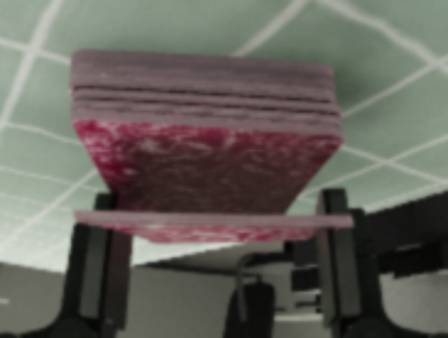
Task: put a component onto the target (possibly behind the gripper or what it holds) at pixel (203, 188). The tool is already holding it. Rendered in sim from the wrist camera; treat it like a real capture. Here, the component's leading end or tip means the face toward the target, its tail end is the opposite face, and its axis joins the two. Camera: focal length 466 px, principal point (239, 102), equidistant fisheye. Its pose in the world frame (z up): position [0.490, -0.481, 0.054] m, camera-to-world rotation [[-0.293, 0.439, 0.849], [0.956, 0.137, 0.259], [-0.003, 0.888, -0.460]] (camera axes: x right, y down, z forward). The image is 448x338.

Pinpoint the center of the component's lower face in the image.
(221, 225)

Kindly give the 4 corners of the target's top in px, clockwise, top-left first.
(64, 116), (351, 129), (278, 224), (122, 218)

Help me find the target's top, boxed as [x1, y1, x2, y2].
[64, 116, 351, 224]

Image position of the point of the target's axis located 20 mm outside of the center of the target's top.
(201, 257)

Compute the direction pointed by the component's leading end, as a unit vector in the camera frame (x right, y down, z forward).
[-0.01, -0.94, 0.33]

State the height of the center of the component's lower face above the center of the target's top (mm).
9.8 mm

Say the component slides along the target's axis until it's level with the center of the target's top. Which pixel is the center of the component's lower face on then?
(221, 192)

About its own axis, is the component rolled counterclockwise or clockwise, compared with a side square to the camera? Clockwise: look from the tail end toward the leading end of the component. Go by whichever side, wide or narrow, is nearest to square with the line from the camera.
counterclockwise

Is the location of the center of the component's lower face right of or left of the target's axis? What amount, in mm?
right, 5.4 mm

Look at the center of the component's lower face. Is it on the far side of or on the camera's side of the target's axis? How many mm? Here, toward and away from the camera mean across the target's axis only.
Hard to tell from this view: probably between 4.0 mm to the camera's side and 7.0 mm to the far side. I'd look again from closer, or from another side.

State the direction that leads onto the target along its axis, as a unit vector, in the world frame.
[0.00, 0.00, -1.00]

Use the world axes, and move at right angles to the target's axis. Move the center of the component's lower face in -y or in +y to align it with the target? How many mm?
-y, 6.0 mm

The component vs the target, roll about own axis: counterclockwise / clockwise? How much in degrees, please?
counterclockwise, 7°

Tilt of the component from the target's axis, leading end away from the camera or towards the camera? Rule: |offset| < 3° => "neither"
towards

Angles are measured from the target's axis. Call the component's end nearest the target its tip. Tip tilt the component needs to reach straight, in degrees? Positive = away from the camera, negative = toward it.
+8°

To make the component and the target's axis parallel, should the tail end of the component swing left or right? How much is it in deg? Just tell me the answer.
left, 1°

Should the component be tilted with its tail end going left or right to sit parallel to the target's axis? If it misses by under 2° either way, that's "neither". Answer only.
neither

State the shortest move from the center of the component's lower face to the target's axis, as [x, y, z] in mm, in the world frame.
[-2.1, -6.0, 0.0]
